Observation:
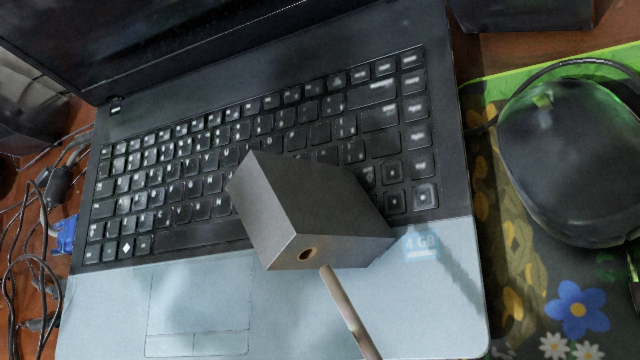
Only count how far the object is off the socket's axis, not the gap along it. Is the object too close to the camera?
Yes.
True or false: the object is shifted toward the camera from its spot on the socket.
True
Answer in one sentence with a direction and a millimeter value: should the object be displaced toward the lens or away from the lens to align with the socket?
It should be displaced 2.0 mm away from the lens.
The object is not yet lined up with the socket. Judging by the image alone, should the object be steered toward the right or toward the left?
Toward the left
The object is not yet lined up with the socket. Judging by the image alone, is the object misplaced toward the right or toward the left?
Toward the right
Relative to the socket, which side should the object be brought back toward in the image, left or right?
Left
